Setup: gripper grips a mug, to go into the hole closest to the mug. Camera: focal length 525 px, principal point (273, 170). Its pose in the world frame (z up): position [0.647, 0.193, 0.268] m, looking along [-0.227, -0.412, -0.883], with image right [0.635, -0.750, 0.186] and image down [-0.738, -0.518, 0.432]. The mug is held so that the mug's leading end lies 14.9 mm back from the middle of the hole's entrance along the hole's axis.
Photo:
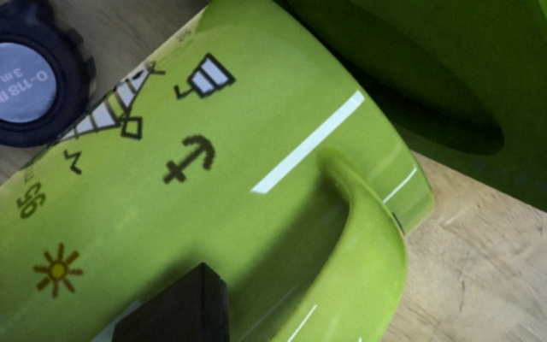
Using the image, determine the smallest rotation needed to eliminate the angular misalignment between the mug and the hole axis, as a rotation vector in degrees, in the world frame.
[3, 4, 12]
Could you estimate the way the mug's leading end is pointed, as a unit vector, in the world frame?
[0.96, -0.22, -0.17]
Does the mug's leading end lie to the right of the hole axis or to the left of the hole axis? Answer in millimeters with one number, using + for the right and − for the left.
-4.3
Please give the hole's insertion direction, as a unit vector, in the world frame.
[0.97, 0.00, -0.25]
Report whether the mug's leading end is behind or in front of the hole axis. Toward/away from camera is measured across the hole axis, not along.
In front
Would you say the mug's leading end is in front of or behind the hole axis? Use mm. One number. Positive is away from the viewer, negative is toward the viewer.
-4.7
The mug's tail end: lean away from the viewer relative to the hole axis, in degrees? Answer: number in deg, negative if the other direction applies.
-2
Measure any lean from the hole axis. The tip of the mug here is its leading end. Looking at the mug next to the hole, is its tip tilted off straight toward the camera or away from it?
Its tip is tilted off away from the camera.
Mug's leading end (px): (328, 103)
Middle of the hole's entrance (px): (368, 72)
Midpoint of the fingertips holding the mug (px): (215, 339)
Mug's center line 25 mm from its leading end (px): (263, 161)
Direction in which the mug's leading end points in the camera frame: [0.75, -0.67, 0.02]
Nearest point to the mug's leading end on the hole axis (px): (339, 113)
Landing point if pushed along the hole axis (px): (358, 60)
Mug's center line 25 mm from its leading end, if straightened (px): (279, 175)
